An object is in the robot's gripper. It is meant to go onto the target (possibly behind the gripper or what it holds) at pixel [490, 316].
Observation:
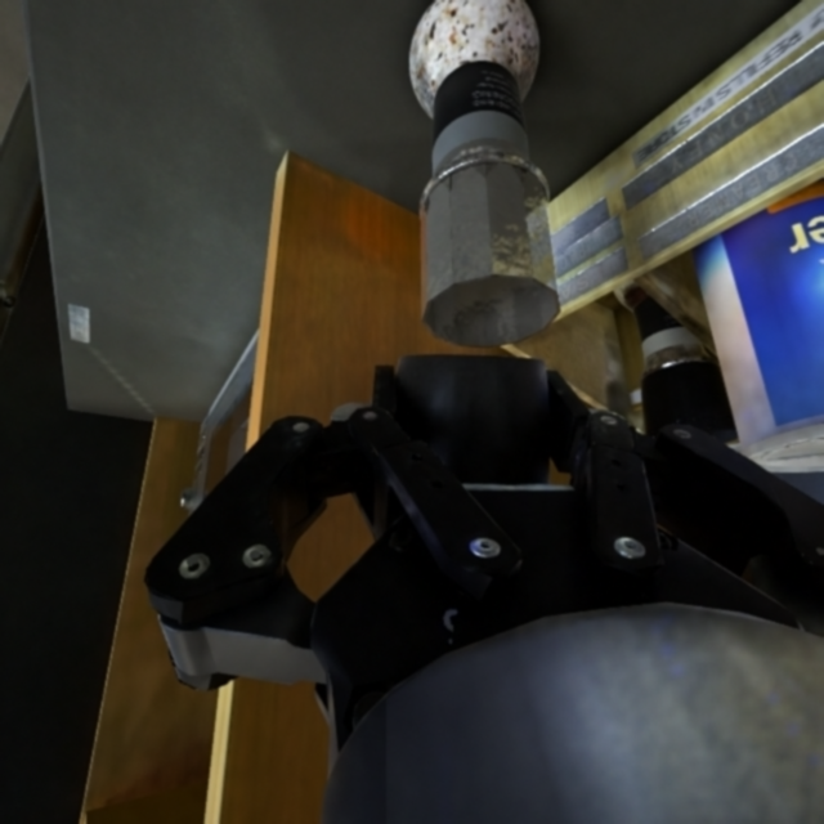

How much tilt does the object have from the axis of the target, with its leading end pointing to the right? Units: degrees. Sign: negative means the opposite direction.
6
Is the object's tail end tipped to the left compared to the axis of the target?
yes
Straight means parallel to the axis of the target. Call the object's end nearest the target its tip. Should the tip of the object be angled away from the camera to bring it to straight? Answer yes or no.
yes
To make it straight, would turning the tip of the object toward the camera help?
No
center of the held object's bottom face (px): (470, 357)
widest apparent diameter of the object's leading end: 146 px
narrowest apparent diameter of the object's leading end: 6 px
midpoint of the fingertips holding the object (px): (461, 388)
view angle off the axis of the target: 59°
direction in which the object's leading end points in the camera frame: [0.03, -1.00, -0.08]
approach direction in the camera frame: [-0.01, -0.94, 0.33]
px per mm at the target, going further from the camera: 1.4
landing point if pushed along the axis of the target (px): (467, 317)
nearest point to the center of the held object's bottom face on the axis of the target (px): (493, 357)
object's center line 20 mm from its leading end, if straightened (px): (473, 411)
